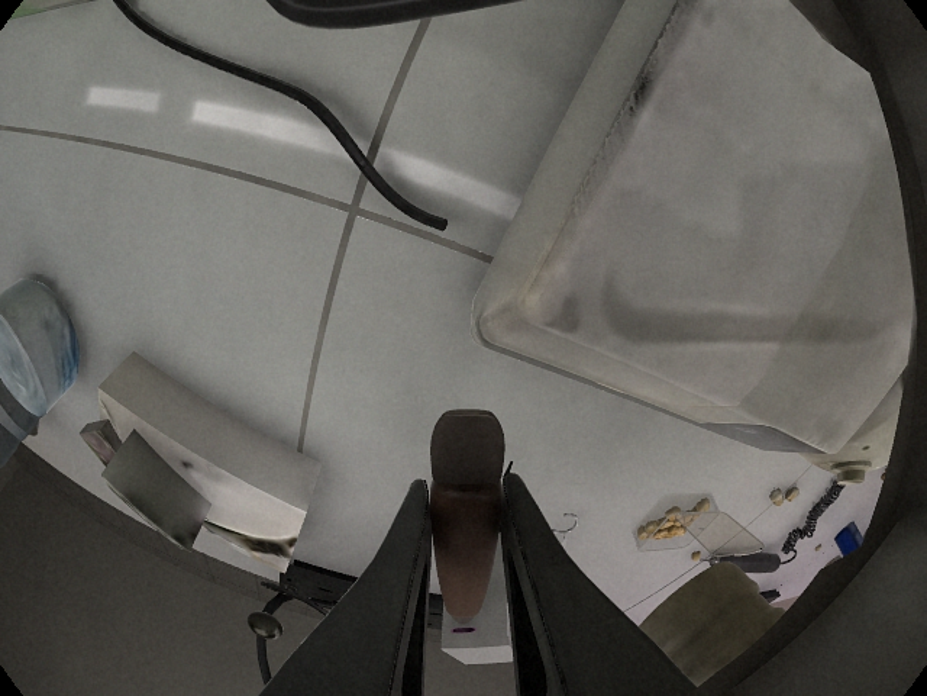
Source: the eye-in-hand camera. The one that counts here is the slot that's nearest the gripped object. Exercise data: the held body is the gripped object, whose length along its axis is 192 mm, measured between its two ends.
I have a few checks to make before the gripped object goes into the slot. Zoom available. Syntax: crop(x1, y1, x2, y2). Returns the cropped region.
crop(370, 540, 520, 690)
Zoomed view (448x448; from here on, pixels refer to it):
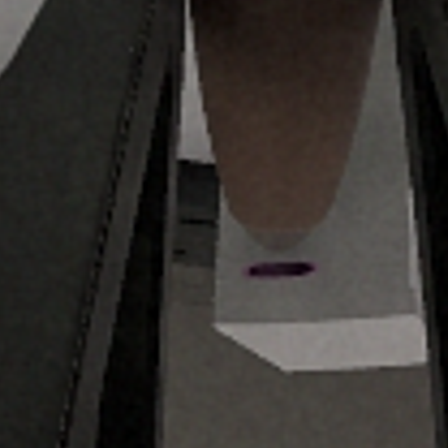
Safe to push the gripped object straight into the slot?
Not yet. Tilt the gripped object's back end 17° to the left and 6° toward the top of the picture, pivoting on its leading end. Move the gripped object 1.0 mm to the left and 2.8 mm toward the bottom of the picture. Then guide it straight in.
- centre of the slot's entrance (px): (280, 270)
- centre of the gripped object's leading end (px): (277, 250)
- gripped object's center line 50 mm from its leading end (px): (279, 197)
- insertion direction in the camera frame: [0.28, 0.81, 0.51]
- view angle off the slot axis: 23°
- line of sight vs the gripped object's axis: 11°
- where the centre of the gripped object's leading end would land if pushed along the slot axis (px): (284, 257)
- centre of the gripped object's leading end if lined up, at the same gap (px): (273, 263)
